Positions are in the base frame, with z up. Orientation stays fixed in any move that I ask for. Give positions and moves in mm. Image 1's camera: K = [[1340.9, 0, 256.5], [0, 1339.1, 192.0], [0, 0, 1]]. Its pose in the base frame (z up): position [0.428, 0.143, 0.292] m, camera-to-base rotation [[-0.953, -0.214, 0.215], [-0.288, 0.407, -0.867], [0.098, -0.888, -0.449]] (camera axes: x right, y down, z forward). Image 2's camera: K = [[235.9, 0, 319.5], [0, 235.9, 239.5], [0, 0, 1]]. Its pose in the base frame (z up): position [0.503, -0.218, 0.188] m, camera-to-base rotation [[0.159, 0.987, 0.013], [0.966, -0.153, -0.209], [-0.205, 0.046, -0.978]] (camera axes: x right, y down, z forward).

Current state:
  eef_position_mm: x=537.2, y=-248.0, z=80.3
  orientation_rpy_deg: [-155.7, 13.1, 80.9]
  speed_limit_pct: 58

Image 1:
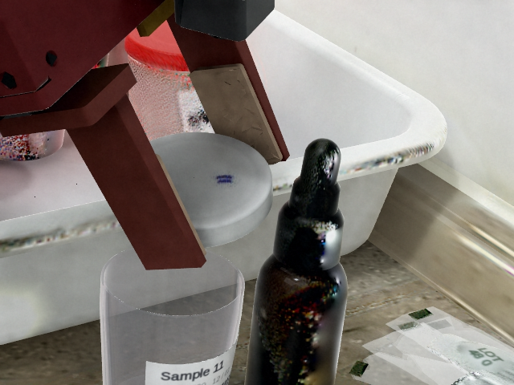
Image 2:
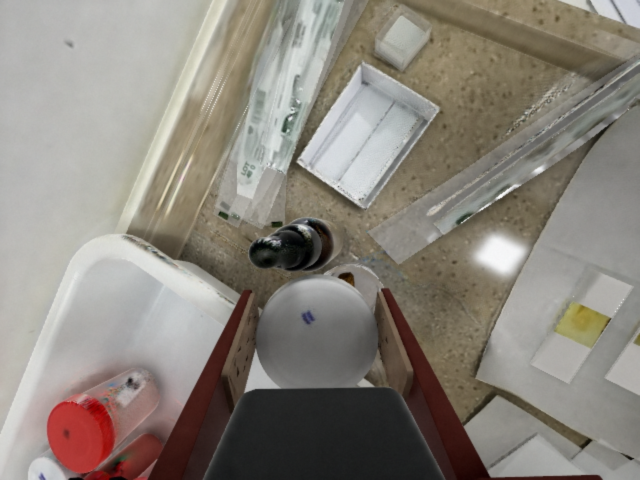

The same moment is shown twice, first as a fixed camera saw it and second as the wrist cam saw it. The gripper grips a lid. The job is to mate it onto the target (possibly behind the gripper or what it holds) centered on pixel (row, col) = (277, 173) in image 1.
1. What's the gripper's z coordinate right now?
80.3 mm
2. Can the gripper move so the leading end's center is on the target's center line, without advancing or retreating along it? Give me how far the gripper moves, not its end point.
x=1.7, y=10.8, z=0.0
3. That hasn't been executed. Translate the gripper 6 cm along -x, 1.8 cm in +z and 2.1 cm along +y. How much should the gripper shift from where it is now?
x=-60.0, y=21.0, z=18.0
